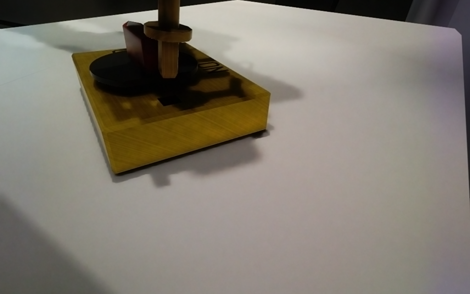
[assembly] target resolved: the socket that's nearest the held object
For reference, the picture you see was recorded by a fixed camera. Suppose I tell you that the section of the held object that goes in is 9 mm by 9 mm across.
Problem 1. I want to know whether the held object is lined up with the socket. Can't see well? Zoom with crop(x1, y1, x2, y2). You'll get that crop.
crop(90, 0, 220, 130)
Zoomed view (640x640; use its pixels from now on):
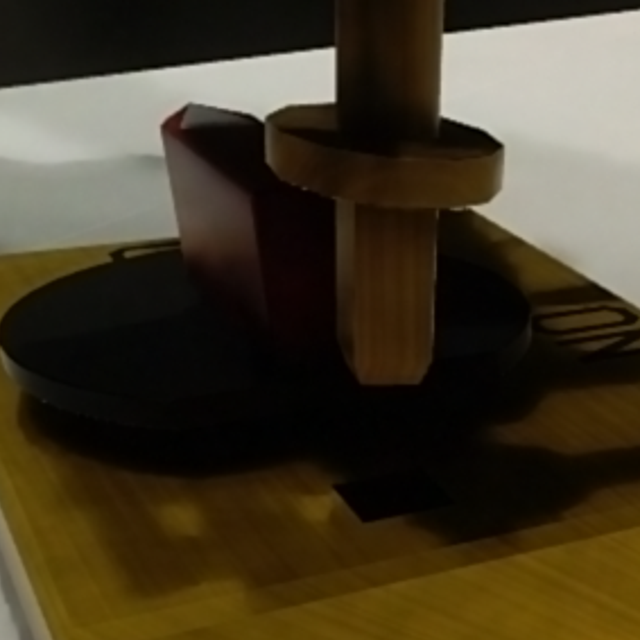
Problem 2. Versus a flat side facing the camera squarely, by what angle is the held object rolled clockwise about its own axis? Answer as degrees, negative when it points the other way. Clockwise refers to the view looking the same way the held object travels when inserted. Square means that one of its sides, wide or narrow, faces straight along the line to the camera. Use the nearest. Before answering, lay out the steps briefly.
Across its leading end, its midline runs from (349, 375) to (417, 374)
Square to the camera, that would run from (348, 371) to (418, 377)
So it's rolled about 15° anticlockwise
=> -15
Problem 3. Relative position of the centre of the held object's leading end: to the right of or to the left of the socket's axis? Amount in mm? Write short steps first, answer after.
Leading end at (383, 374), socket at (393, 494)
Gap along the axis ≈ 15.4 mm
Pushed straight in, it lands at (395, 494)
Its miss has a component of 2.6 px to the right
Scale that way ≈ 8.26 px/mm
Offset = 2.6 / 8.26 = 0.3 mm
=> 0.3 mm right
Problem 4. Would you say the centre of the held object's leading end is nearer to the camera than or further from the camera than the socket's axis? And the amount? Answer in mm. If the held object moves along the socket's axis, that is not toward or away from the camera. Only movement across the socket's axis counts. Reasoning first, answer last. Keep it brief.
Leading end at (383, 374), socket at (393, 494)
Gap along the axis ≈ 15.4 mm
Pushed straight in, it lands at (395, 494)
Its miss has a component of 0.3 px nearer to the camera
Scale that way ≈ 3.44 px/mm
Offset = 0.3 / 3.44 = 0.1 mm
=> 0.1 mm nearer
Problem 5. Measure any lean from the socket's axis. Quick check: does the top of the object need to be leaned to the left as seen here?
Yes.
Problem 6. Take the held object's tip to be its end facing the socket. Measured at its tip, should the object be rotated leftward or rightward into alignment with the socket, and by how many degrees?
Rightward, 6°
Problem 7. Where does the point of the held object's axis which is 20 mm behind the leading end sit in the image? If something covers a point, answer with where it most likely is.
(386, 197)
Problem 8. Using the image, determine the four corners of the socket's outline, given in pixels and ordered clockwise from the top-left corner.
(337, 486), (418, 470), (450, 503), (366, 520)
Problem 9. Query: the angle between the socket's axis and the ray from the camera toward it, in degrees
65
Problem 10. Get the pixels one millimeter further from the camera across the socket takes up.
3.4
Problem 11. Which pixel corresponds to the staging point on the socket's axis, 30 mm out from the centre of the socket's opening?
(367, 246)
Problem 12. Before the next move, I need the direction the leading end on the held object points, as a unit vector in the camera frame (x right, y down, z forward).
[-0.15, 0.82, 0.55]
